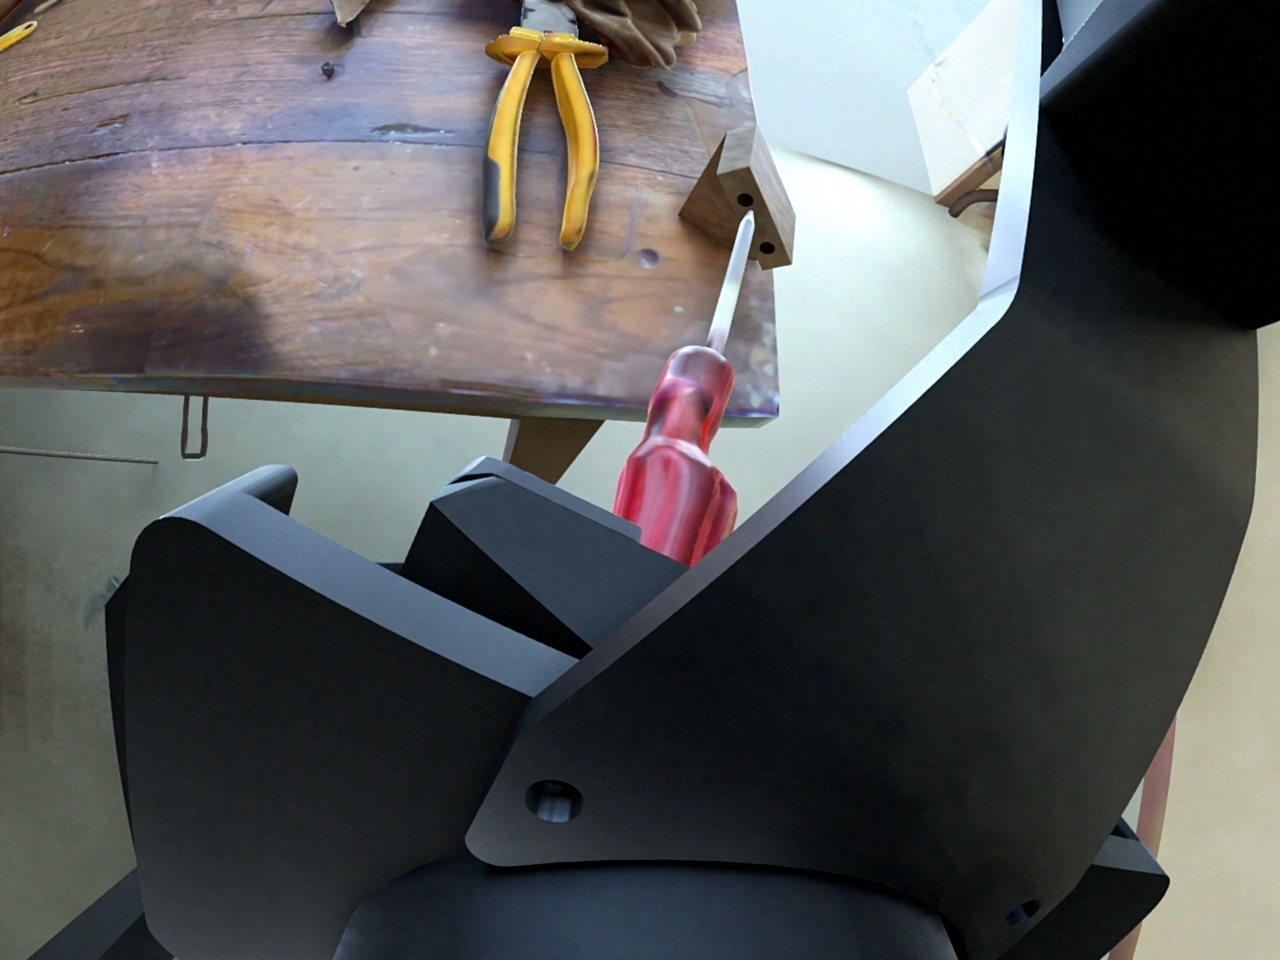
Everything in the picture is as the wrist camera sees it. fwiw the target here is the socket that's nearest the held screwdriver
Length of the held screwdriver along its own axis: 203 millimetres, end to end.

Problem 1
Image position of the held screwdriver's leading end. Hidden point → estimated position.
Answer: (750, 212)
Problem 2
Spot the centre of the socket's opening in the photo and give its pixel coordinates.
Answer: (745, 200)
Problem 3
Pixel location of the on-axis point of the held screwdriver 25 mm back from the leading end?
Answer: (741, 242)
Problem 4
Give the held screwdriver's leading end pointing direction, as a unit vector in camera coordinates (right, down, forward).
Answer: [0.27, -0.77, 0.59]
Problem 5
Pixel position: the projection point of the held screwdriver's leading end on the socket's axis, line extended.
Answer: (744, 206)
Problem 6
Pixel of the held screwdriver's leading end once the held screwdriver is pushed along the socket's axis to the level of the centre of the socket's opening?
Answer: (751, 206)
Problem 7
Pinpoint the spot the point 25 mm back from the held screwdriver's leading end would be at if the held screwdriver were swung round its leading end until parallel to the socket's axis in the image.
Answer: (744, 250)
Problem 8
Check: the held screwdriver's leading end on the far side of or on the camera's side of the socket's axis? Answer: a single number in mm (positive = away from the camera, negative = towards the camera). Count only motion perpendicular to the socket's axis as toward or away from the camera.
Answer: 2.4
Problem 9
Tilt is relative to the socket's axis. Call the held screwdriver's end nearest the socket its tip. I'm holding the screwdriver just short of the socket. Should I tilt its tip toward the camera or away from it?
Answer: Toward the camera.
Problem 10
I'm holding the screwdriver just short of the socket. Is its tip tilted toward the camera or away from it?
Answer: Away from the camera.
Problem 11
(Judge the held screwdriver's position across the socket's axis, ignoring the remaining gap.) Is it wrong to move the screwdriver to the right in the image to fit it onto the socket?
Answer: Yes
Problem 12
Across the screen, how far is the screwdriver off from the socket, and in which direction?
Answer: 3.0 mm to the right
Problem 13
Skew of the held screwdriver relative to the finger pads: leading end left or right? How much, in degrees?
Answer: 1 degree left
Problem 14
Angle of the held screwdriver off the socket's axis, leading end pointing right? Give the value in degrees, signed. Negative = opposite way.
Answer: 3
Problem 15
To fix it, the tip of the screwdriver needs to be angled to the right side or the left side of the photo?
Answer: It needs to be angled to the left side.
